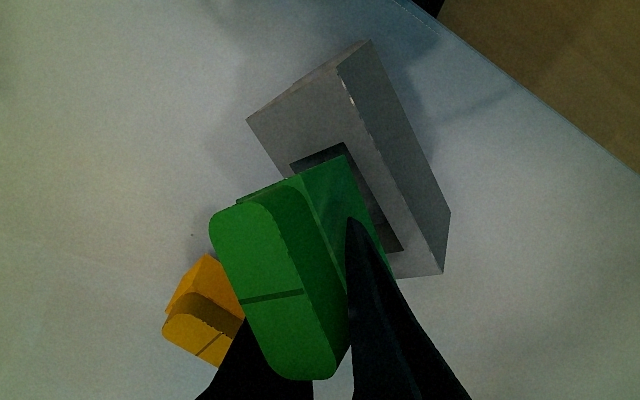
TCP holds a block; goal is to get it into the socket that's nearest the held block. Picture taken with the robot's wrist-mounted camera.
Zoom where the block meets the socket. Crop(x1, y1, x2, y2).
crop(210, 10, 600, 400)
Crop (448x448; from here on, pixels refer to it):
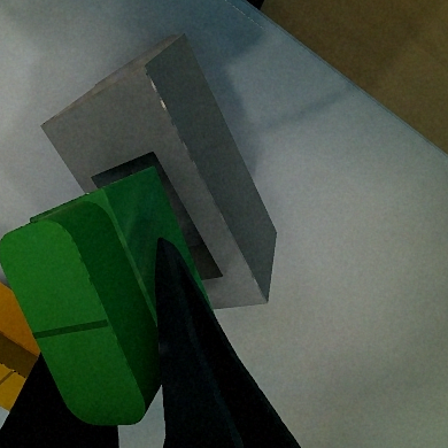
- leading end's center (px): x=151, y=252
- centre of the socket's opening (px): x=157, y=227
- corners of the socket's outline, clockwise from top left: x=90, y=177, x=153, y=150, x=223, y=276, x=161, y=286
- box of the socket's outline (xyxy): [90, 150, 223, 286]
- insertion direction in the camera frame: [0.37, -0.56, 0.74]
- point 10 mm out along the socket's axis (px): x=150, y=241
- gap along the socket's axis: 14.9 mm
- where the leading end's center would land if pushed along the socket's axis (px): x=162, y=230
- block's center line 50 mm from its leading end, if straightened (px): x=97, y=358
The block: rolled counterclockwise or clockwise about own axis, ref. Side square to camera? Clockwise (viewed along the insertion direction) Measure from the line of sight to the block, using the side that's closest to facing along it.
clockwise
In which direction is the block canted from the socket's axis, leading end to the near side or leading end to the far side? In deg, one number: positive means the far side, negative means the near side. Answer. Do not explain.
14.4
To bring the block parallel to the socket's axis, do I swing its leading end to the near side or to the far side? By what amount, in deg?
near side, 14.4°
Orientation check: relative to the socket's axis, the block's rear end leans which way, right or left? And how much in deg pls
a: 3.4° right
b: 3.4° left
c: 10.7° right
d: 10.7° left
d
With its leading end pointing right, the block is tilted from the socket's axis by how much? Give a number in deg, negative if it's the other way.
10.7
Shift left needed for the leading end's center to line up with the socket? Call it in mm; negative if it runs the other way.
2.3
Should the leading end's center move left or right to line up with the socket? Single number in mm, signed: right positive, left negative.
-2.3
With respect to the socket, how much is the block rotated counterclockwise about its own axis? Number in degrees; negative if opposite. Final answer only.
0.7
